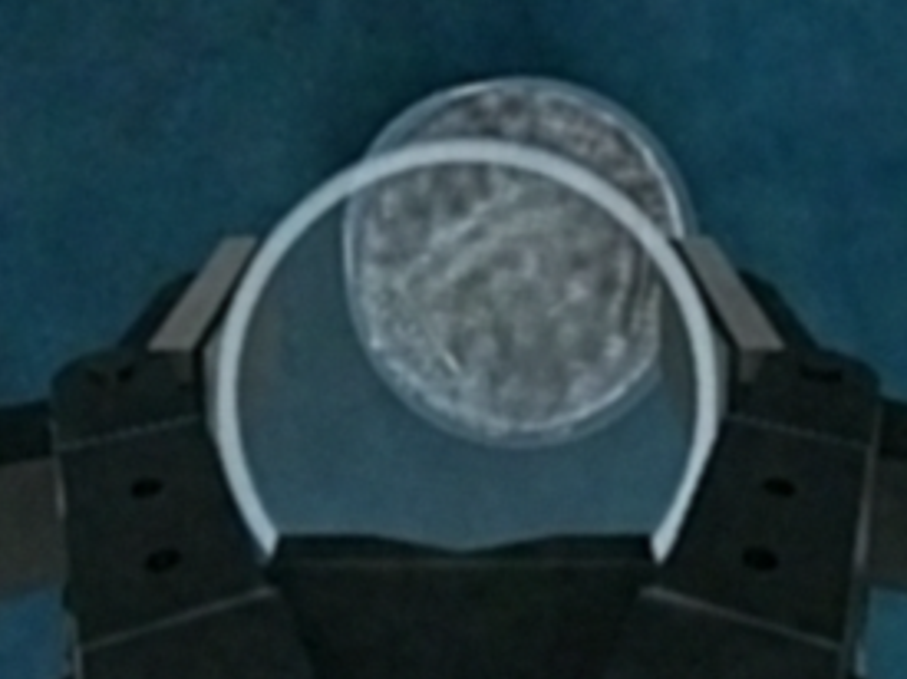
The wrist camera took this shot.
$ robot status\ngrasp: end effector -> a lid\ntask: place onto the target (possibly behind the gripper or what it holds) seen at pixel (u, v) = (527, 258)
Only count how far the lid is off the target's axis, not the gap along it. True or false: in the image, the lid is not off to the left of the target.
False
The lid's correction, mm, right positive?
14 mm
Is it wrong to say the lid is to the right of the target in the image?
Yes
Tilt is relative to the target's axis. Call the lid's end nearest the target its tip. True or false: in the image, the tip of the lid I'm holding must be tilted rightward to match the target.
False
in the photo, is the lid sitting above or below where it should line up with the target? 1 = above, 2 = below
2
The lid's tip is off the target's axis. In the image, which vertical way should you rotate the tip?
Down
